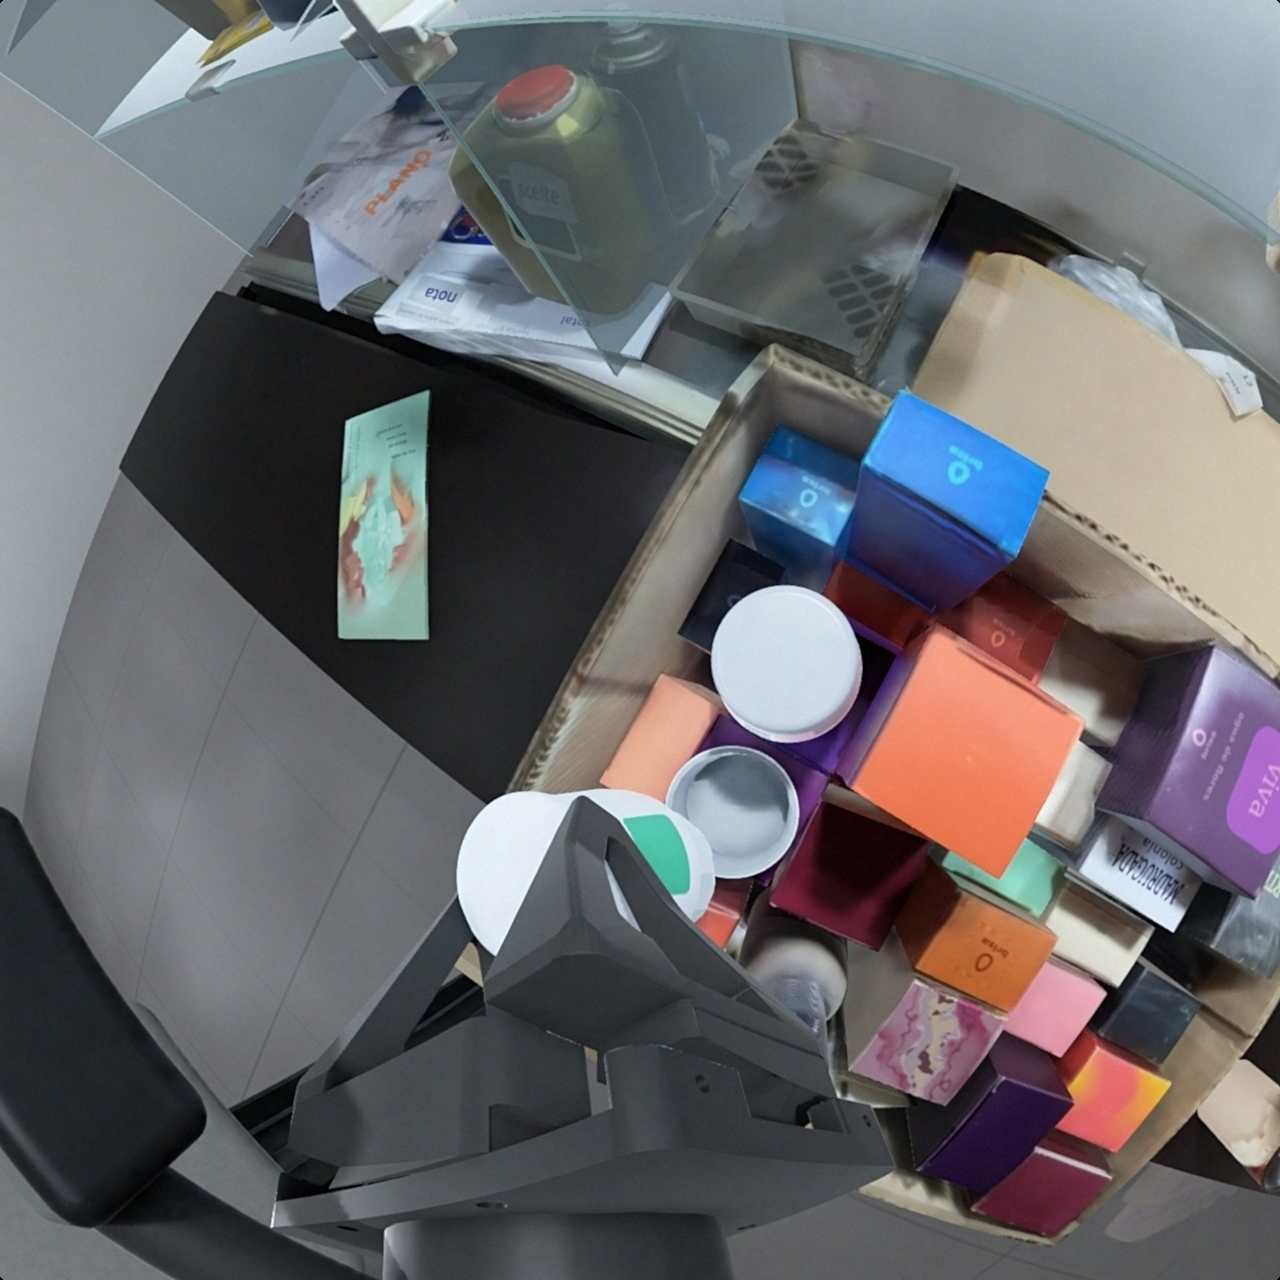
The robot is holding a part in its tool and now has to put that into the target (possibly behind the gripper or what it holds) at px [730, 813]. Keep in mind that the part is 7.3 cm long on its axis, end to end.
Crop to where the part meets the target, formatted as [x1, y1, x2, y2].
[470, 660, 910, 1100]
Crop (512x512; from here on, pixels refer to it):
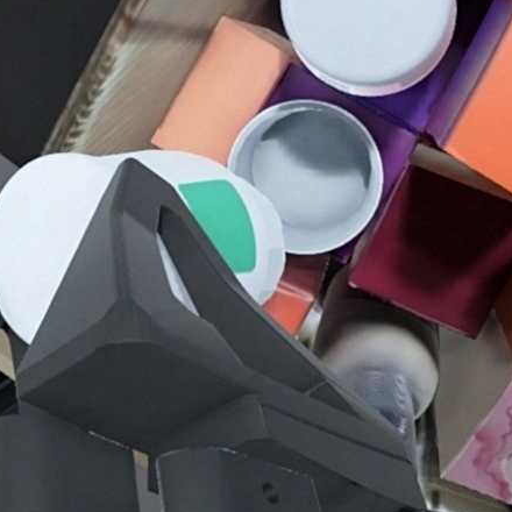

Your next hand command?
Tilt the part's rear end 15 degrees right and 11 degrees down in the image, pivoting on its leading end. Shift the part 21.5 mm right and 16.5 mm up in the image. Then push it straight in.

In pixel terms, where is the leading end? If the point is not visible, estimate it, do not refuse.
(215, 248)

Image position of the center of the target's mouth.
(303, 178)

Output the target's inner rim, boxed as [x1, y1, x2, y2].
[233, 108, 373, 247]

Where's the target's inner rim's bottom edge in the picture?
(302, 247)

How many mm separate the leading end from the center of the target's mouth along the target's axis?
Hard to tell when looking along the axis: about 22 to 48 mm. A look from the side would help.

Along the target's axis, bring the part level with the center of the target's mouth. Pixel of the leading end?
(241, 223)

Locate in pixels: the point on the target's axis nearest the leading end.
(287, 197)

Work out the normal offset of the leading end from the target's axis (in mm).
27.1 mm
